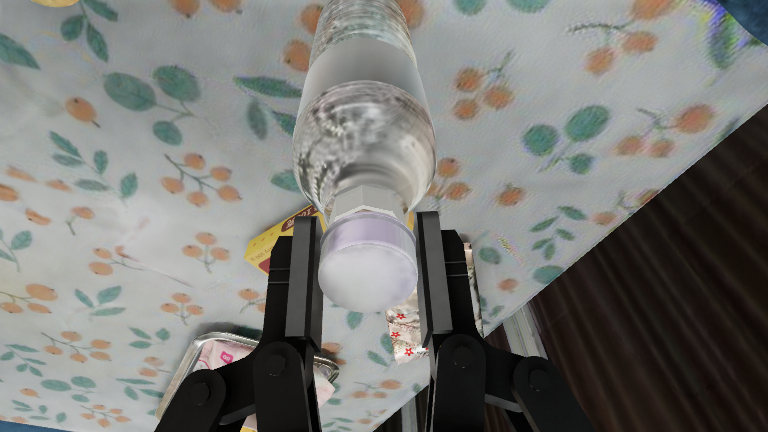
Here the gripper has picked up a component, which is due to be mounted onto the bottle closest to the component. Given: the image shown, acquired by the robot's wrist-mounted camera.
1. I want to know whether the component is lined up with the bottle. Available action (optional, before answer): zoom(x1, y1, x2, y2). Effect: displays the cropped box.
zoom(270, 200, 440, 370)
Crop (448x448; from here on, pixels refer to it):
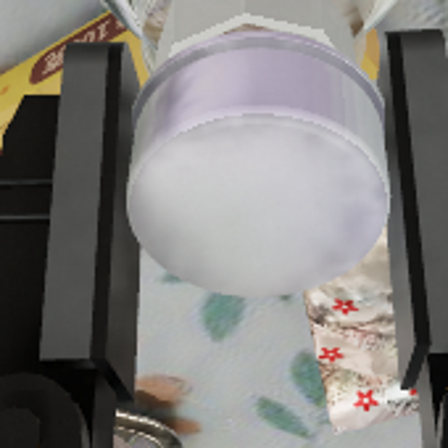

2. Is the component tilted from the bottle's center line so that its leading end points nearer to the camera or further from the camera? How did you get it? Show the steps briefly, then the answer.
Leading end at [259, 132]
10 mm back along its center line: [259, 190]
If it were straight, that would be at [261, 194]
The difference has a component of 3.5 px nearer to the camera
At about 5.87 px/mm, that's 3.5 / 5.87 = 0.6 mm
Its tail end leans asin(0.6 / 10) = 3° that way, so its leading end points further from the camera
So: further
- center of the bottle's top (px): [255, 92]
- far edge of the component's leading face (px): [261, 223]
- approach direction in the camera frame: [-0.04, -0.65, 0.76]
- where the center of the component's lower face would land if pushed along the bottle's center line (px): [258, 93]
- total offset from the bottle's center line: 0.4 mm
